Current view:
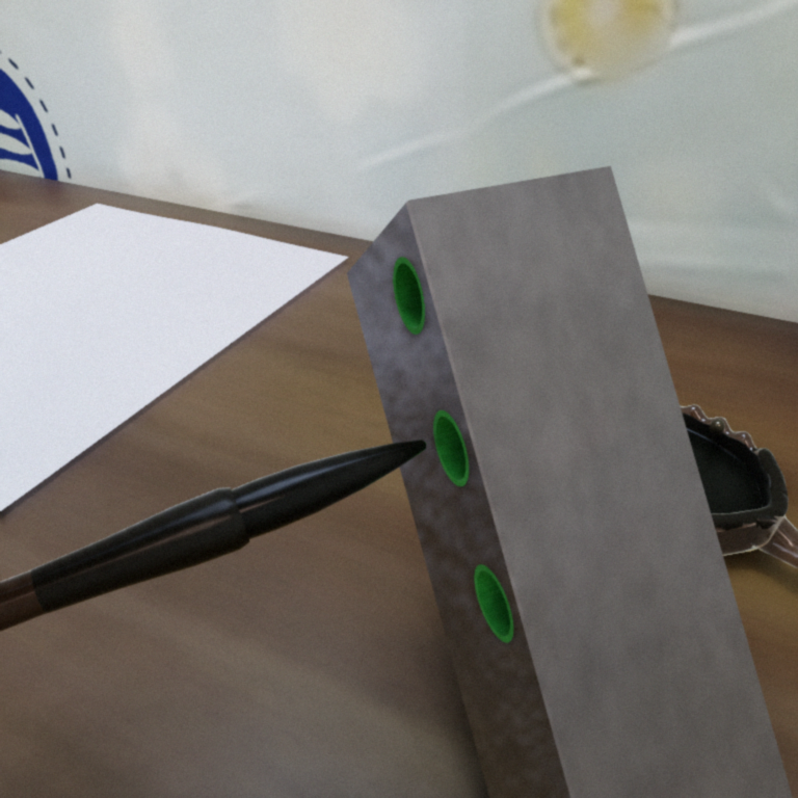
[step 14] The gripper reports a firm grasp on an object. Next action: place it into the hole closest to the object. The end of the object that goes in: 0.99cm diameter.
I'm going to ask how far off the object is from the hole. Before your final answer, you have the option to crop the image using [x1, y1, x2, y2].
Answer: [240, 270, 510, 540]
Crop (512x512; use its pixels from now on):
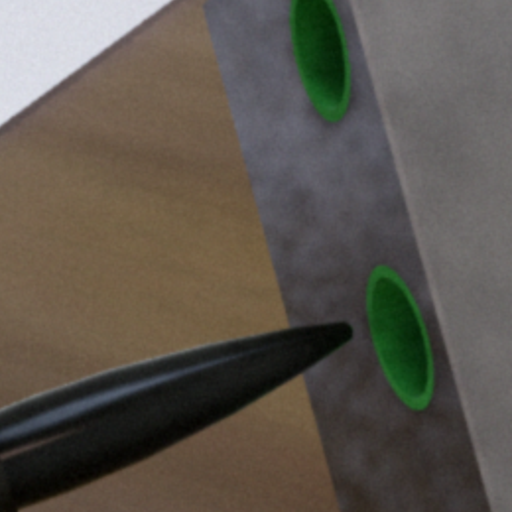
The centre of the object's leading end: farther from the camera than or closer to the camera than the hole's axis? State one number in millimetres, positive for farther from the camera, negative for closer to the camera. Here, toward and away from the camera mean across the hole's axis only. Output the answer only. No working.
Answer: 5
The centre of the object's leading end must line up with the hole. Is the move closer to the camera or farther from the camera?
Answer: closer
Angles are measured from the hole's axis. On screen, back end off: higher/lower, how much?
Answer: Lower, 4.8°
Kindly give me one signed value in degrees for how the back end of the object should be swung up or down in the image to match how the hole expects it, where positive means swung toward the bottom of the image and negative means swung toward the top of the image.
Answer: -4.8°
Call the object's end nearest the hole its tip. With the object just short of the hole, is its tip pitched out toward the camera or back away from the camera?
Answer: Out toward the camera
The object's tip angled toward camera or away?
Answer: toward
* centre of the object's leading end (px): (353, 328)
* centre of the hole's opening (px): (398, 337)
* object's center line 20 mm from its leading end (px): (173, 396)
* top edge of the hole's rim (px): (381, 277)
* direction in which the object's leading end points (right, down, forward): [0.90, -0.33, 0.28]
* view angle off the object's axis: 73.3°
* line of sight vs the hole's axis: 68.7°
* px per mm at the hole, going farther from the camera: 3.6
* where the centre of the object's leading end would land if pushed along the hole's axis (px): (377, 321)
